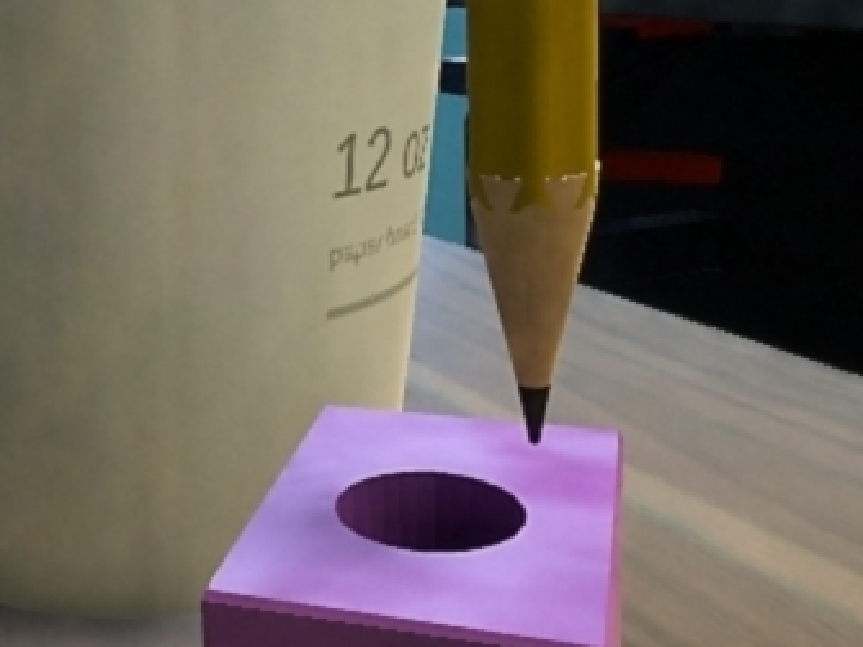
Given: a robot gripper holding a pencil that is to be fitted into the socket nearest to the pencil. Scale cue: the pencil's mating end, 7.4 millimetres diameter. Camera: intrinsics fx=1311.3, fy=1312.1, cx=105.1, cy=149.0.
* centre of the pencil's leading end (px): (534, 442)
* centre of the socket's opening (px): (429, 509)
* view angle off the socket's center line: 65°
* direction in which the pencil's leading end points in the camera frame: [0.08, 0.97, 0.22]
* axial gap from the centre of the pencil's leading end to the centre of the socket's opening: 5.7 mm
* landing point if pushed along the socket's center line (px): (534, 530)
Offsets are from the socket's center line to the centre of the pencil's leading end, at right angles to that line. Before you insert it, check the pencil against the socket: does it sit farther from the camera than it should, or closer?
Closer
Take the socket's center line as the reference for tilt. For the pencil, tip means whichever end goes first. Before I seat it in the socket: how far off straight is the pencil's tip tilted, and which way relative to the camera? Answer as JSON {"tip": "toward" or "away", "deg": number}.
{"tip": "away", "deg": 4}
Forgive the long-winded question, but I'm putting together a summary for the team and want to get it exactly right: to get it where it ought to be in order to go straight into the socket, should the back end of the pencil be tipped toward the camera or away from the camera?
Away
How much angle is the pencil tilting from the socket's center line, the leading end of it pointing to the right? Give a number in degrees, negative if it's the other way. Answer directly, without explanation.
0
